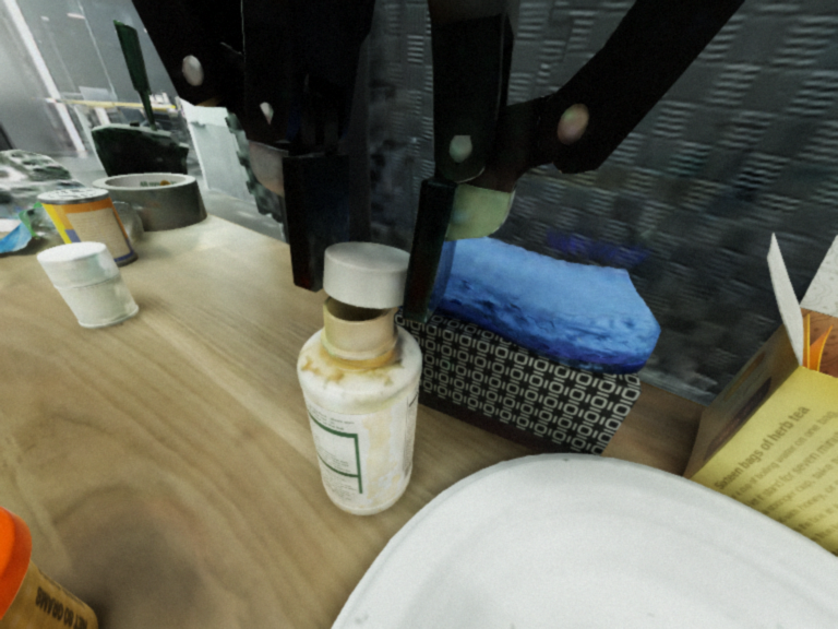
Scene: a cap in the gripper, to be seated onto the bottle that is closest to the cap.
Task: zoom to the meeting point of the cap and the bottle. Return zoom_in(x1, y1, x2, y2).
zoom_in(280, 190, 450, 360)
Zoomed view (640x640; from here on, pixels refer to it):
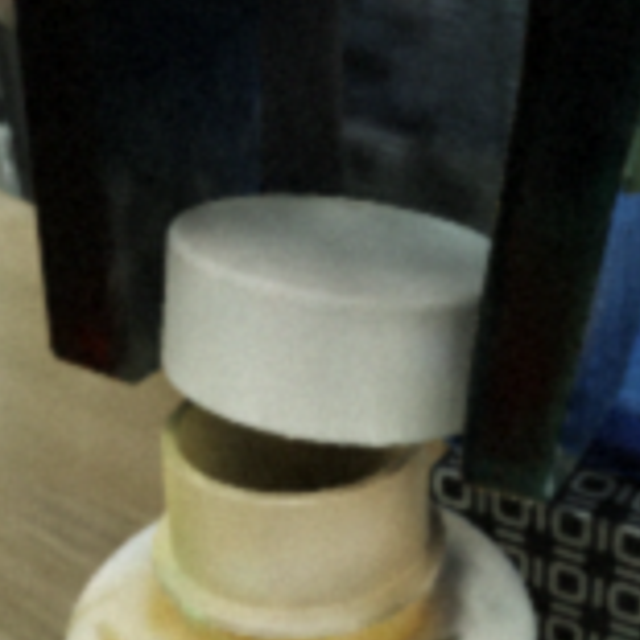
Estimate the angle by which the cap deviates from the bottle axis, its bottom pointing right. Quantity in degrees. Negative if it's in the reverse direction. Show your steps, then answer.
Bottom at (338,373)
10 mm back along its center line: (349,255)
If it were straight, that would be at (335,259)
The difference has a component of 15.1 px right
At about 13.13 px/mm, that's 15.1 / 13.13 = 1.2 mm
Its top leans asin(1.2 / 10) = 7° that way, so its bottom points left
Final answer: -7
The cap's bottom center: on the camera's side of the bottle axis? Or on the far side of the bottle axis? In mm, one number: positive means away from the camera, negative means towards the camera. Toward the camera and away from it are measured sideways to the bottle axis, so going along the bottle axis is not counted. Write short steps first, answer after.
Bottom at (338,373), bottle at (295,427)
Gap along the axis ≈ 4.3 mm
Pushed straight on, it lands at (339,418)
Its miss has a component of 7.3 px away from the camera
Scale that way ≈ 6.24 px/mm
Offset = 7.3 / 6.24 = 1.2 mm
Final answer: 1.2
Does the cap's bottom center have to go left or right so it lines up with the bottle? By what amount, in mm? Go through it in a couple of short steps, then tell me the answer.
Bottom at (338,373), bottle at (295,427)
Gap along the axis ≈ 4.3 mm
Pushed straight on, it lands at (339,418)
Its miss has a component of 44.6 px right
Scale that way ≈ 12.29 px/mm
Offset = 44.6 / 12.29 = 3.6 mm
Final answer: 3.6 mm left
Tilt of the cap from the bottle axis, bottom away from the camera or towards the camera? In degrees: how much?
6° towards
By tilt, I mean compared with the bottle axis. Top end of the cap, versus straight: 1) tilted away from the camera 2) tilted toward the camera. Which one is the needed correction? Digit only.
2
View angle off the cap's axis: 67°
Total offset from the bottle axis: 3.8 mm
